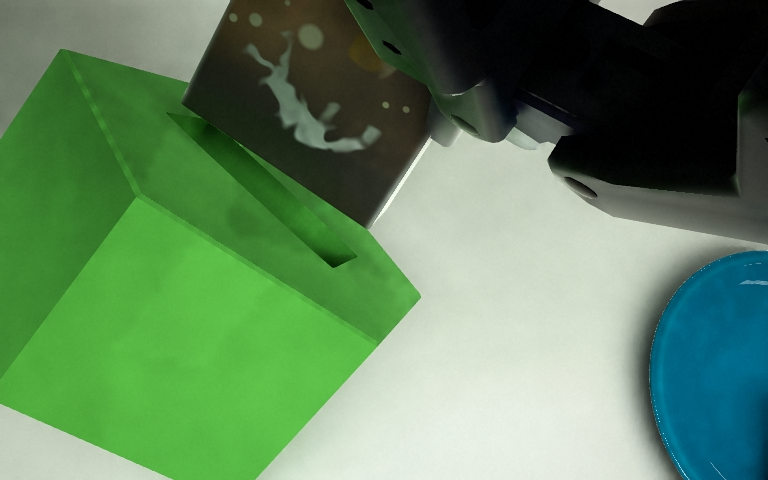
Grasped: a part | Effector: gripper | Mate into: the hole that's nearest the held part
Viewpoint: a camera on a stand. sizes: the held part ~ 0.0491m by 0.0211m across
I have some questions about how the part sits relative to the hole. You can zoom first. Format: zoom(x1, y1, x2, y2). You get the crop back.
zoom(90, 10, 430, 350)
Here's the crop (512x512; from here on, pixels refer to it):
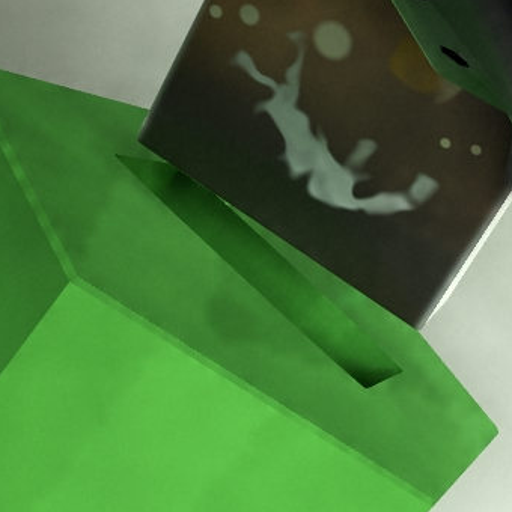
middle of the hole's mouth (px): [266, 267]
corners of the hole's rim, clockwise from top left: [109, 152], [184, 166], [405, 370], [363, 390]
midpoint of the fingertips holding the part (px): [413, 43]
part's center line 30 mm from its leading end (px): [400, 52]
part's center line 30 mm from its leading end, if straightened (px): [424, 69]
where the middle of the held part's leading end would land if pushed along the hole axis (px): [265, 267]

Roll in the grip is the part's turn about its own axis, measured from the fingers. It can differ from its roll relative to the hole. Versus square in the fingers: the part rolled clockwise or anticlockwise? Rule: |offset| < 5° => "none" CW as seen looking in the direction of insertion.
none

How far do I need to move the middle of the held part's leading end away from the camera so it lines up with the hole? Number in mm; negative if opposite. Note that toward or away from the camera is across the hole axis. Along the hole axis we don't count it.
0

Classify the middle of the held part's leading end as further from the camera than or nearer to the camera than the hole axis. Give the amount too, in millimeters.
0 mm

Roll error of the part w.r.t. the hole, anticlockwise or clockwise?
anticlockwise

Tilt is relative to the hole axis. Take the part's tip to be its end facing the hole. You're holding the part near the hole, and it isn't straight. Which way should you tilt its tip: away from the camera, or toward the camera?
toward

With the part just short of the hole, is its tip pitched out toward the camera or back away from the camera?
Back away from the camera

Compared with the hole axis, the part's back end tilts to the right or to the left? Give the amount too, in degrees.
left, 8°

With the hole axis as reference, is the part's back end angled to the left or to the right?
left
